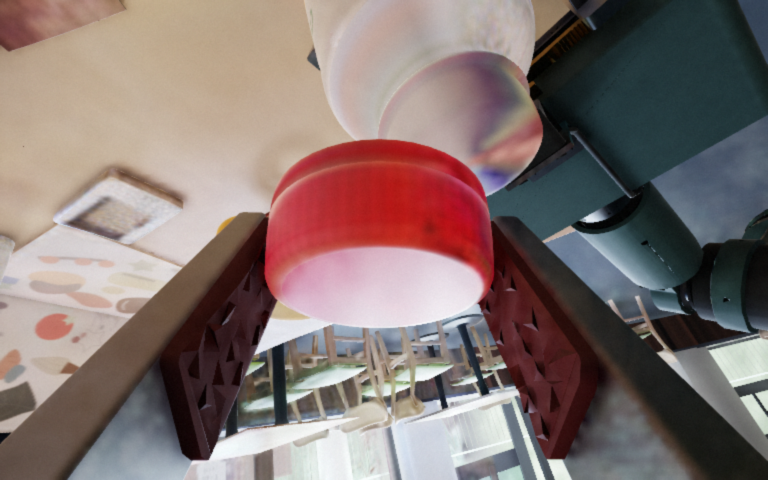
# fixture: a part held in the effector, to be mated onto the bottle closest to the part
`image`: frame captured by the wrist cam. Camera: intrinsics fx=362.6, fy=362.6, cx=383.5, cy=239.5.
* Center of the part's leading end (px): (379, 215)
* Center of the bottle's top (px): (469, 162)
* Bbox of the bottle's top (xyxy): [396, 98, 542, 208]
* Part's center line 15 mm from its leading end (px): (379, 284)
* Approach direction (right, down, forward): [-0.21, -0.84, 0.50]
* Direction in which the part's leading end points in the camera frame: [-0.01, -0.85, 0.52]
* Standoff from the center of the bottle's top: 14.7 mm
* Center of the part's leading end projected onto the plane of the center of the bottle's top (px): (366, 161)

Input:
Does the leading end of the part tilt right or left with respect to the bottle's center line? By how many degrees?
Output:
Right, 11.2°

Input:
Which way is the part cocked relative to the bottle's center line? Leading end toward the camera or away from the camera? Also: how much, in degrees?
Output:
Away, 4.0°

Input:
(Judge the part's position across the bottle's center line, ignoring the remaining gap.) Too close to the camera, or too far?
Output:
Too close.

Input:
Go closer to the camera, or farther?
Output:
Farther.
